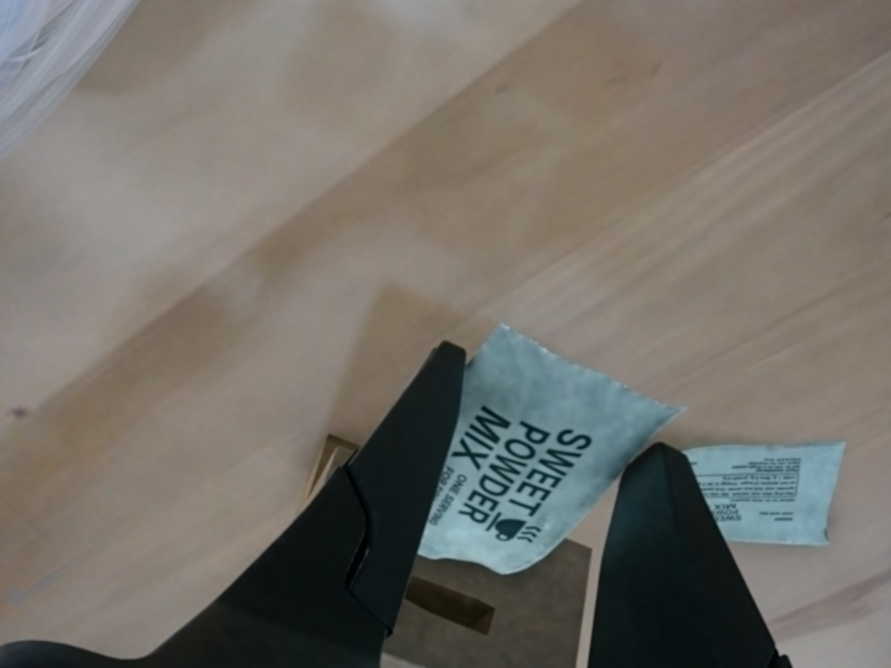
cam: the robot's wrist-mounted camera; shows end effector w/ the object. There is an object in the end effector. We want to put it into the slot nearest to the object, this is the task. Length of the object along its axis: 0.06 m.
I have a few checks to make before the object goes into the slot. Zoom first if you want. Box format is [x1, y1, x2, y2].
[170, 248, 590, 668]
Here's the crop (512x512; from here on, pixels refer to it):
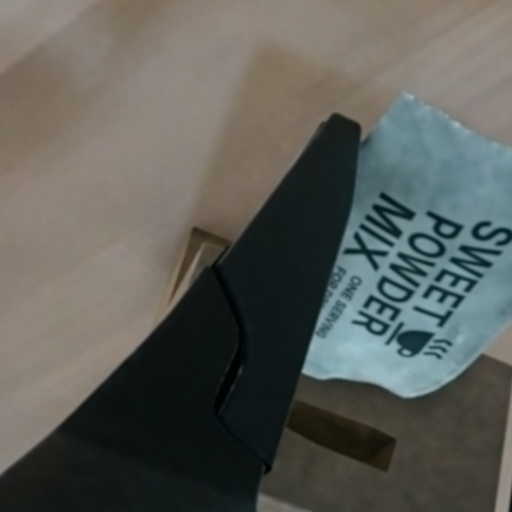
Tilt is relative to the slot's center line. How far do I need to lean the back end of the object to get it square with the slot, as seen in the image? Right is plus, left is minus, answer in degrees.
-6°
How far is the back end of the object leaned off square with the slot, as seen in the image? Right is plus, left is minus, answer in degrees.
6°
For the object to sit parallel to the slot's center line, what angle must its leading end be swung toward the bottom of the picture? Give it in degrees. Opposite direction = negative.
-7
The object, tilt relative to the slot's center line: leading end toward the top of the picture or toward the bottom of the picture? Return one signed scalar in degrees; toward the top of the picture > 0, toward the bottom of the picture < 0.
-7
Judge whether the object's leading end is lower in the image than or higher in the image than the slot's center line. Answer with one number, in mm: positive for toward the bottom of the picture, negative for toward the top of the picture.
-3.0
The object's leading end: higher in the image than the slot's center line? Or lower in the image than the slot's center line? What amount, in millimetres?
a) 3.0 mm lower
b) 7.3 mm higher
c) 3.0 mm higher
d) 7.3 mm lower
c
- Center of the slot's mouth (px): (302, 418)
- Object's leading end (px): (310, 367)
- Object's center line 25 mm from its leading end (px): (384, 291)
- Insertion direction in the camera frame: [-0.34, 0.53, 0.78]
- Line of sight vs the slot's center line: 24 deg
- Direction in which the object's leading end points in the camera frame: [-0.43, 0.60, 0.67]
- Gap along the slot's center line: 15.9 mm
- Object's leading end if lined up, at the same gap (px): (334, 389)
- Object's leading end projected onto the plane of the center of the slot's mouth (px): (280, 397)
